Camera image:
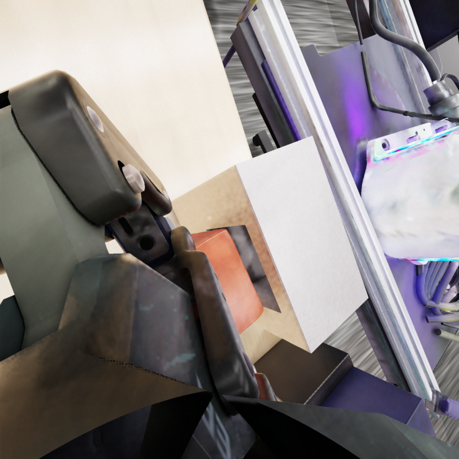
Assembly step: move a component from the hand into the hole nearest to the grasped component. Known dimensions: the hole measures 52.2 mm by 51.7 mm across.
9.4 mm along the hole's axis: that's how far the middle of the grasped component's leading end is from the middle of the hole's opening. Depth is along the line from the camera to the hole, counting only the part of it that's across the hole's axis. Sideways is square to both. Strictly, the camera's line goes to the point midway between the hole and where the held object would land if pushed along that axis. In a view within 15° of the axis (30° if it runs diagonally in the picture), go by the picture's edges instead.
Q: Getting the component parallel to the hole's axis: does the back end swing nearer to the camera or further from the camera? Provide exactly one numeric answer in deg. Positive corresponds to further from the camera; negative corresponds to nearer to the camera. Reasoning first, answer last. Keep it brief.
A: If it were straight, the component would be seen about 69° from end-on
It's seen about 65° from end-on
Its back end leans 69 - 65 = 4° nearer to the camera, so its leading end points further from the camera
Final answer: 4
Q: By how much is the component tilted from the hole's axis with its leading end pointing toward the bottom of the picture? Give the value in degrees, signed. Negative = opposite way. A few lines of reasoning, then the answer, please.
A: Leading end at (223, 268)
10 mm back along its center line: (210, 277)
If it were straight, that would be at (209, 276)
The difference has a component of 1.0 px toward the bottom of the picture
At about 1.74 px/mm, that's 1.0 / 1.74 = 0.6 mm
Its back end leans asin(0.6 / 10) = 3° that way, so its leading end points toward the top of the picture
Final answer: -3
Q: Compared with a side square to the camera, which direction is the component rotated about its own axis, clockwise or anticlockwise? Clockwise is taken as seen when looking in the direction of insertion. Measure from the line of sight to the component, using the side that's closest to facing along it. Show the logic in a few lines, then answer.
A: Across its leading end, its midline runs from (205, 230) to (240, 303)
Square to the camera, that would run from (200, 233) to (246, 304)
So it's rolled about 19° clockwise
Final answer: Clockwise
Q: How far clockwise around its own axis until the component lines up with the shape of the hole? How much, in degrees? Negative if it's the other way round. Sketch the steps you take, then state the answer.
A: Across its leading end, its midline runs from (205, 230) to (240, 303)
Matched to the hole, that would run from (205, 230) to (240, 303)
So it's rolled about 0°
Final answer: 0
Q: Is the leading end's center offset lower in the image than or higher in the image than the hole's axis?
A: Higher
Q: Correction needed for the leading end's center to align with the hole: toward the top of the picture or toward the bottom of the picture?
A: Down
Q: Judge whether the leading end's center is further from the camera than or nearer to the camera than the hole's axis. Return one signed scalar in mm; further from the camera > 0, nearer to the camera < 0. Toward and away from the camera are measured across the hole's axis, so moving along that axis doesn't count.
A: 0.4
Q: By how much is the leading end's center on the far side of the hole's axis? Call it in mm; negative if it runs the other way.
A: 0.4
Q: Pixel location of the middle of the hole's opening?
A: (239, 266)
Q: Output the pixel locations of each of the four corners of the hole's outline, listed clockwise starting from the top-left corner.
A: (205, 229), (245, 224), (281, 313), (234, 295)
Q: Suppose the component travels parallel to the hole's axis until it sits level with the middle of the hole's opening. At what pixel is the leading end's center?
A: (235, 261)
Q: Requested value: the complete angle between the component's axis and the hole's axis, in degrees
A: 5 degrees
